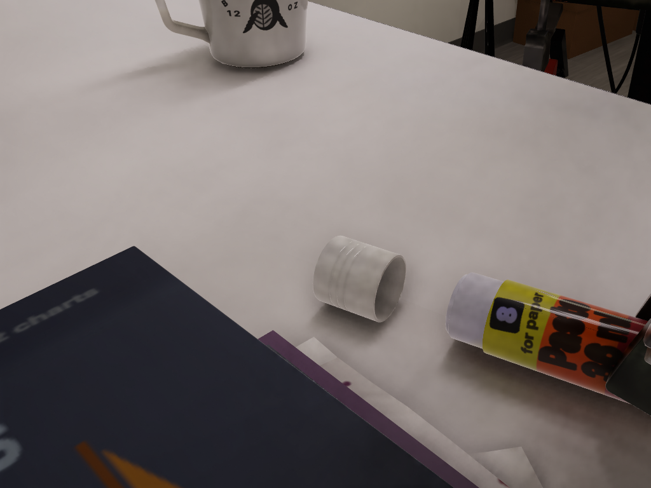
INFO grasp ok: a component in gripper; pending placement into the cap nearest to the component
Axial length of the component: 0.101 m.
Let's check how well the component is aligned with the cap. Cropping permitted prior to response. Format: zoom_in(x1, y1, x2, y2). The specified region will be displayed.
zoom_in(290, 128, 650, 488)
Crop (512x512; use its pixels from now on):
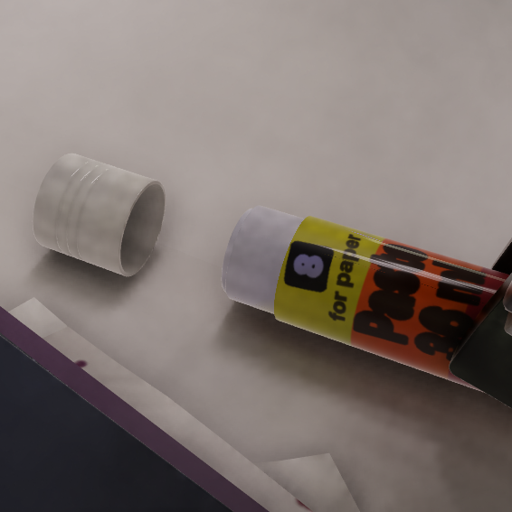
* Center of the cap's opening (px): [143, 228]
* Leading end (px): [238, 249]
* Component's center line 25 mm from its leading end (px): [327, 278]
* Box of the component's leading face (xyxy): [220, 207, 255, 292]
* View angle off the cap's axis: 69 degrees
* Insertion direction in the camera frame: [-0.85, -0.28, 0.45]
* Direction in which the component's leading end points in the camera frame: [-0.85, -0.26, 0.45]
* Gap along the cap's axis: 28 mm
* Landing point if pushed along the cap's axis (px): [146, 218]
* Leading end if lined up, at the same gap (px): [235, 260]
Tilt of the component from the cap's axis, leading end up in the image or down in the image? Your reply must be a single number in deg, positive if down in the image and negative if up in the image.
1
